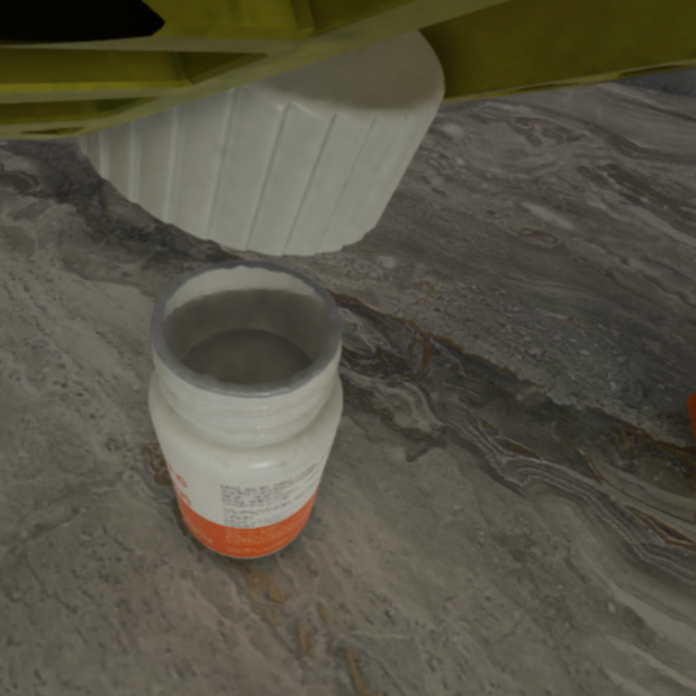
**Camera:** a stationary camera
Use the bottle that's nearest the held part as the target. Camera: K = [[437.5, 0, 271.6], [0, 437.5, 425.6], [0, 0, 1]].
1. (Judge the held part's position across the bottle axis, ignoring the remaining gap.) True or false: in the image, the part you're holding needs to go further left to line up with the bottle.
False
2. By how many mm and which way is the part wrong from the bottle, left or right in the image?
1 mm left
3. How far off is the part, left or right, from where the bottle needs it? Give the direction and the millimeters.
1 mm left
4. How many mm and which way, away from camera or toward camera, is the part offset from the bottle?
2 mm away from the camera.
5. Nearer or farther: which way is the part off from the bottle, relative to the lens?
Farther
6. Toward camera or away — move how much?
2 mm toward the camera.
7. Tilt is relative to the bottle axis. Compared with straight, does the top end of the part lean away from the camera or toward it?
toward
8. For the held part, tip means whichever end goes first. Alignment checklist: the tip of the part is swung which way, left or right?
left
